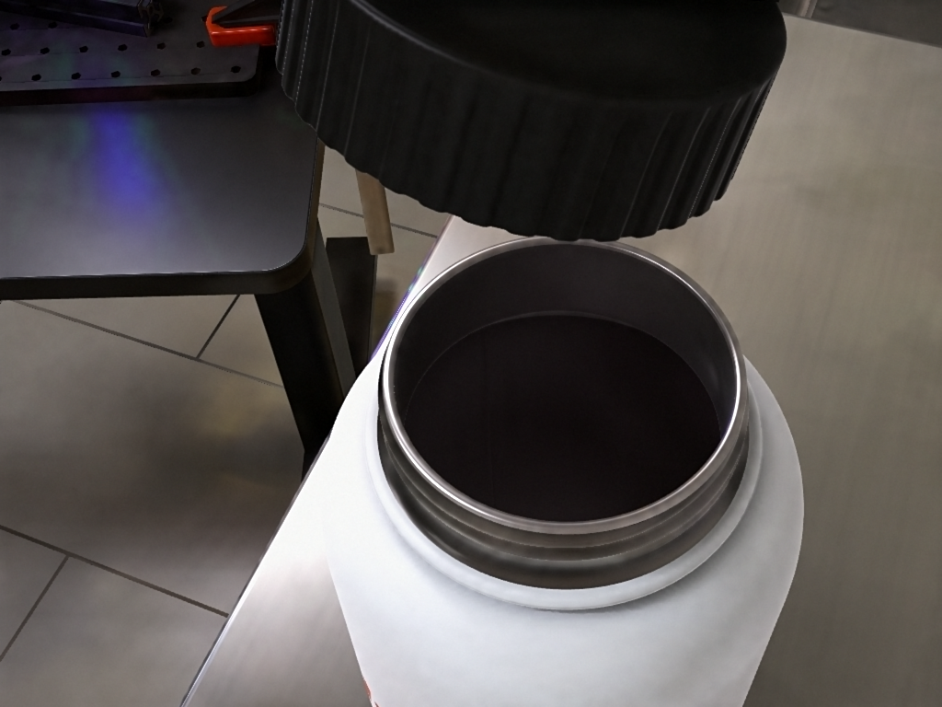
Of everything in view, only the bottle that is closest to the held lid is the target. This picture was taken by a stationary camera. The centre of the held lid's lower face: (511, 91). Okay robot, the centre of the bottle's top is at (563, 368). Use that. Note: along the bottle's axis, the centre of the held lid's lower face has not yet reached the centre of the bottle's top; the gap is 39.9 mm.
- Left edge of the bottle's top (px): (380, 367)
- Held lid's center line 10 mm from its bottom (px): (529, 31)
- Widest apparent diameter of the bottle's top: 367 px
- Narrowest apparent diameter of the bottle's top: 297 px
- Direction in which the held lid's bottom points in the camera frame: [-0.23, 0.70, 0.67]
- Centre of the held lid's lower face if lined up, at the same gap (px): (569, 197)
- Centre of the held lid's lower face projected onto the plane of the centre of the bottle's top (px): (514, 269)
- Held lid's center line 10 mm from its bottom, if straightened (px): (510, 36)
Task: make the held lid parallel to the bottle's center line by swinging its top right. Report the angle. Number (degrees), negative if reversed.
-15
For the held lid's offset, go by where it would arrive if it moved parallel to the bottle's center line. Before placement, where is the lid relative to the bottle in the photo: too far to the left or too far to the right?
It's too far to the left.
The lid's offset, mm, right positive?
-8.2 mm
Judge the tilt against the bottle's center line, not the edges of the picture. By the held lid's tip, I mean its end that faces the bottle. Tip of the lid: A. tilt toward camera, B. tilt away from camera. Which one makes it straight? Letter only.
B
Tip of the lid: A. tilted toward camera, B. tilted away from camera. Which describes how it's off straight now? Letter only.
A
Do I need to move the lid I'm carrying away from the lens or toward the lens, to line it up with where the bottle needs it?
I need to move it toward the lens.
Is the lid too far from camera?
Yes
